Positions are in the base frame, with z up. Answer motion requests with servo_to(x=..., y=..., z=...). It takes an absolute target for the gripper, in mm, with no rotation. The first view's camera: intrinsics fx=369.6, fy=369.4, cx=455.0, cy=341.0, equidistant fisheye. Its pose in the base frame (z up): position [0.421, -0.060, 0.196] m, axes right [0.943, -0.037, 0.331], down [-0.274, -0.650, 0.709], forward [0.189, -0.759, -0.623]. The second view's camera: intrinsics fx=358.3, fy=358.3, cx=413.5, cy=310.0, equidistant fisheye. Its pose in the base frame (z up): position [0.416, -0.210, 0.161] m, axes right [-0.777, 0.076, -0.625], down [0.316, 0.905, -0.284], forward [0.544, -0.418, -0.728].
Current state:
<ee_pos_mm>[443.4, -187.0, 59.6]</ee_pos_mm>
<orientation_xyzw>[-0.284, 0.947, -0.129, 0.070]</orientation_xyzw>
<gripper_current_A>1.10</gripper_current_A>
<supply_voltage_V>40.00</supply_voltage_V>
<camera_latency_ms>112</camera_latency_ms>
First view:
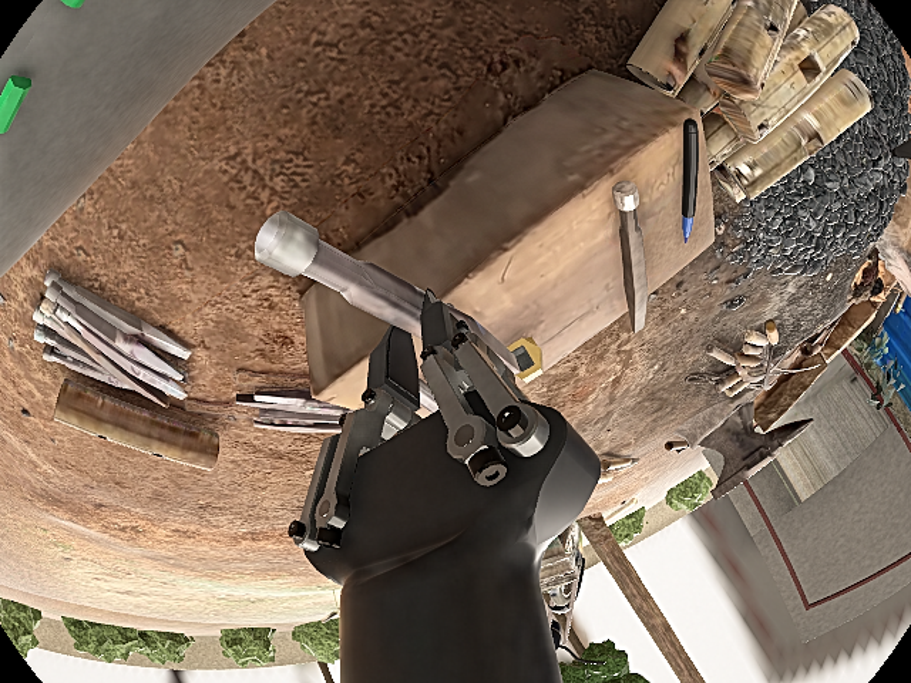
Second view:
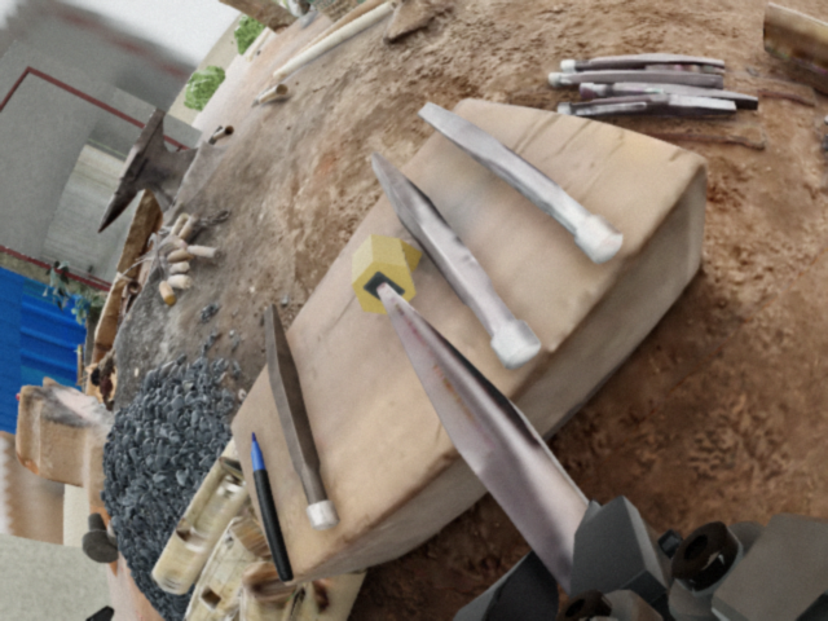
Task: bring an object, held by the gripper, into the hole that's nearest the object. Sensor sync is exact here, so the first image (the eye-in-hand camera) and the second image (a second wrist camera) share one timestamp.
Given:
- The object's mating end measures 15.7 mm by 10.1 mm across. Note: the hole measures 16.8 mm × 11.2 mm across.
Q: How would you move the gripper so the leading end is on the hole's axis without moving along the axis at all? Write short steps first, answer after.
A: Now at [443.4, -187.0, 59.6]
Move by [5.6, 4.6, -4.4]
x: 443.4 + 5.6 = 449.0
y: -187.0 + 4.6 = -182.4
z: 59.6 - 4.4 = 55.2
Answer: servo_to(x=449.0, y=-182.4, z=55.2)

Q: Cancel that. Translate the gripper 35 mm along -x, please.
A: servo_to(x=408.4, y=-187.0, z=59.6)
